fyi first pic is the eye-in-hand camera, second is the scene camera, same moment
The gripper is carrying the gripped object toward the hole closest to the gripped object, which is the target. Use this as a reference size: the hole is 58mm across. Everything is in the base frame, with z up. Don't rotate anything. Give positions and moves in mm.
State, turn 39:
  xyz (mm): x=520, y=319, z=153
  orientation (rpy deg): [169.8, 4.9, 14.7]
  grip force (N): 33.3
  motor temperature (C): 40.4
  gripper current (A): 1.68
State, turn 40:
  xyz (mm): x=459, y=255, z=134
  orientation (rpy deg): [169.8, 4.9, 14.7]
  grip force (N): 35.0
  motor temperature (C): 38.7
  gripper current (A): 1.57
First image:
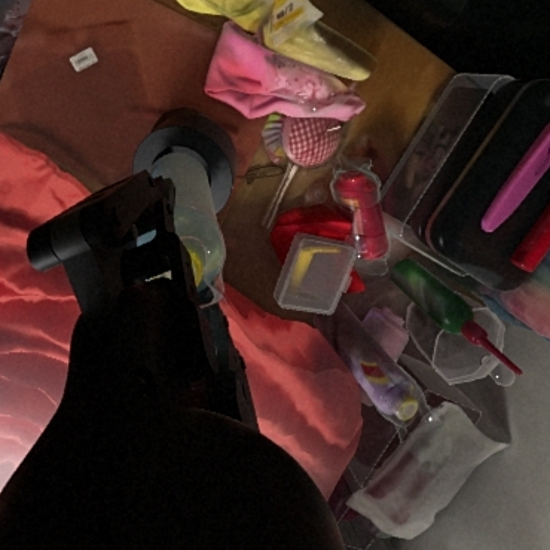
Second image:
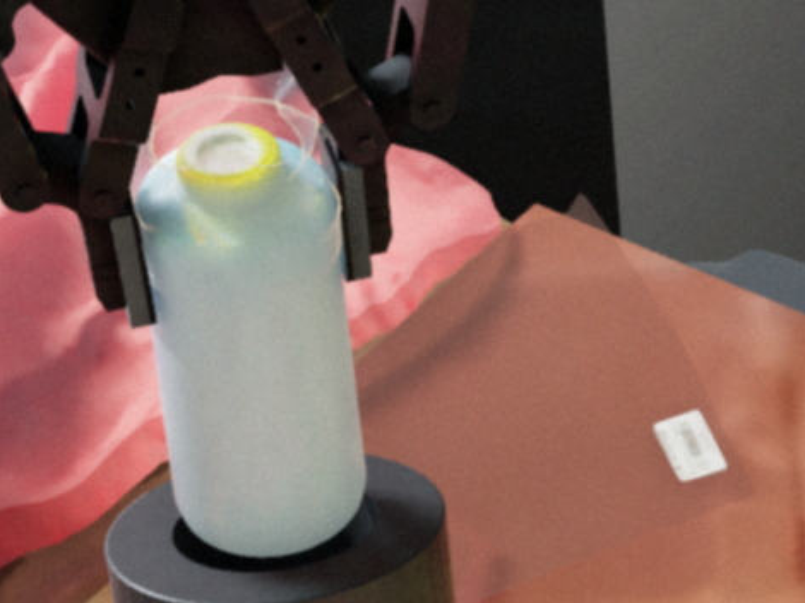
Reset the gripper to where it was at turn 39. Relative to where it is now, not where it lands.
x=61, y=64, z=19
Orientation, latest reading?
[169.8, 4.9, 14.7]
